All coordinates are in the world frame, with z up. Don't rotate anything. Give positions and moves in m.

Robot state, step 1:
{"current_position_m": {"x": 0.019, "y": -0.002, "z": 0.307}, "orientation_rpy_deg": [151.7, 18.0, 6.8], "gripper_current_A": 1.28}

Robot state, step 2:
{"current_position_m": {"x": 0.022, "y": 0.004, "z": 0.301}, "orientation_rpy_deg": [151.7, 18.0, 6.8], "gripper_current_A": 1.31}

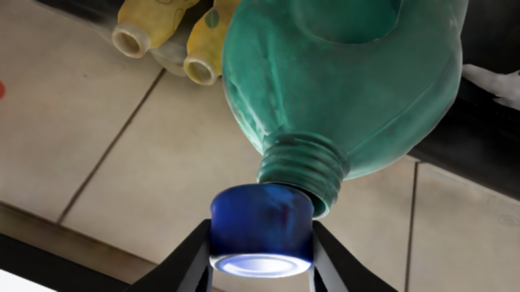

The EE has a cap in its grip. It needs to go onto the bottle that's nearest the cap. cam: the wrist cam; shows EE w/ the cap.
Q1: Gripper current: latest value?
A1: 1.31 A
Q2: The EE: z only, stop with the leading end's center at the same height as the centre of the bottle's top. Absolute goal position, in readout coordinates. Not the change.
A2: {"x": 0.022, "y": 0.004, "z": 0.294}
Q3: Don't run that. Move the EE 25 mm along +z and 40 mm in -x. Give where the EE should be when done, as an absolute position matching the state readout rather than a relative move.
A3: {"x": -0.018, "y": 0.004, "z": 0.326}
